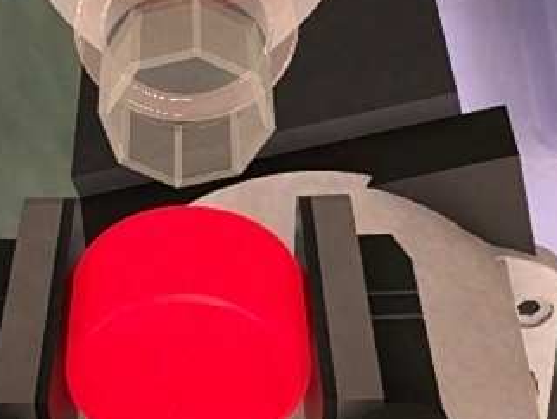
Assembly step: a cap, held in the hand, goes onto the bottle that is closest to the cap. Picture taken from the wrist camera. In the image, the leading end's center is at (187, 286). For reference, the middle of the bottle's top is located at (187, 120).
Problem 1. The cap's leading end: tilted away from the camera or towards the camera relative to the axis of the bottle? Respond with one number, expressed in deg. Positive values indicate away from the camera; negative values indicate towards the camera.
0

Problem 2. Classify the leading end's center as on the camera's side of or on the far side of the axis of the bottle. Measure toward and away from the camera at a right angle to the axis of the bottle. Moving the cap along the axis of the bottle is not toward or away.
Far side

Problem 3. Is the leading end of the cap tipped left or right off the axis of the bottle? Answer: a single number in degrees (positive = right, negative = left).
0

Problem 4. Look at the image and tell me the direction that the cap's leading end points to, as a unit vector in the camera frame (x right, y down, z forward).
[-0.02, -0.66, 0.75]

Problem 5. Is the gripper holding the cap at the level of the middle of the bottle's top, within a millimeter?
No

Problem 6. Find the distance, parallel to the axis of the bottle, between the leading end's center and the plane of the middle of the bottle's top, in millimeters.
22.4 mm

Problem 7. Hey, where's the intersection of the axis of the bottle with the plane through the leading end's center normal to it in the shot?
(186, 232)

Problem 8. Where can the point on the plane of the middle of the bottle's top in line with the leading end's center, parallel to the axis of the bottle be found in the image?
(188, 173)
